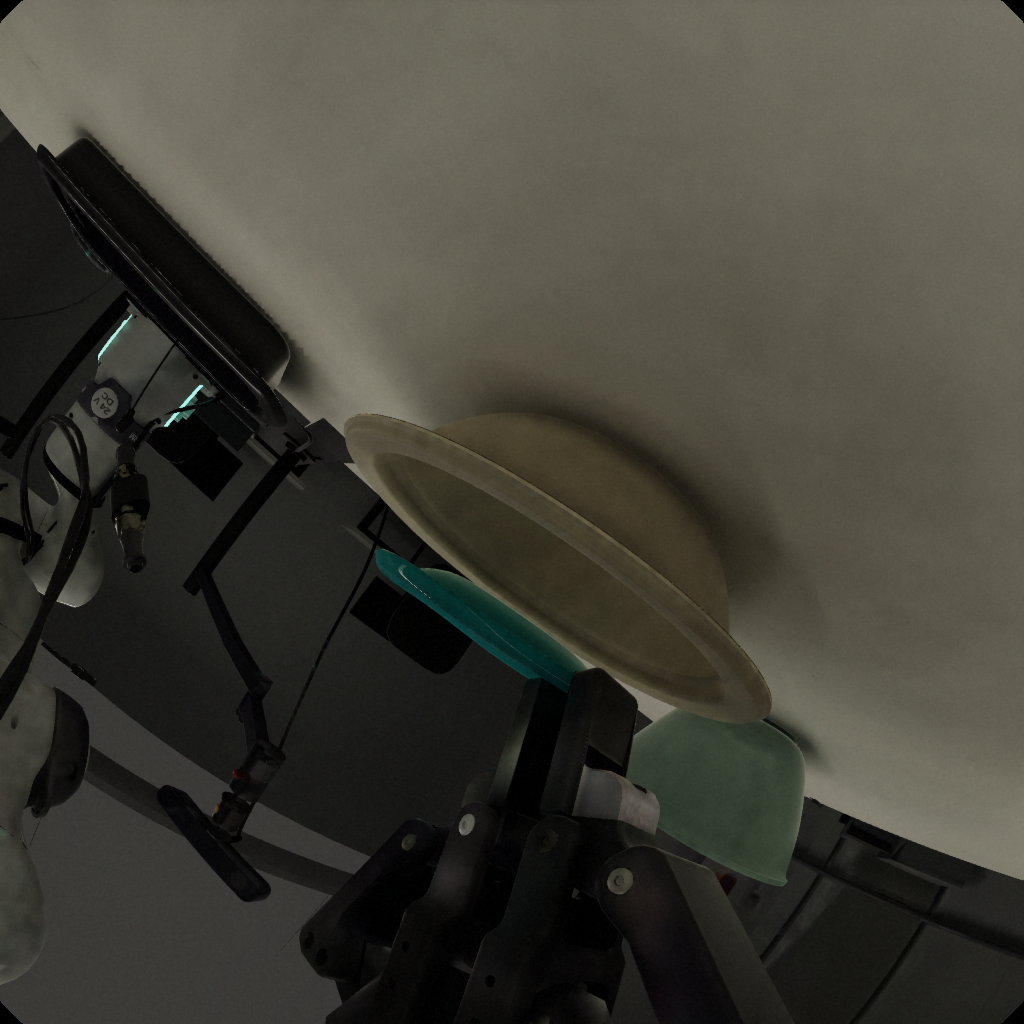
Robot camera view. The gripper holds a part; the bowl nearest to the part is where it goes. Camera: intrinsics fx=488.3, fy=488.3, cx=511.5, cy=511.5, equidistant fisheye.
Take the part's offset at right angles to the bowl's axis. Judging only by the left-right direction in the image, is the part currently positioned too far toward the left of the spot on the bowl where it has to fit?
No
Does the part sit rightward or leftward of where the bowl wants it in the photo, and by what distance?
Rightward, 1.1 mm
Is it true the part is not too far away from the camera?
No
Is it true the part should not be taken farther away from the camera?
Yes
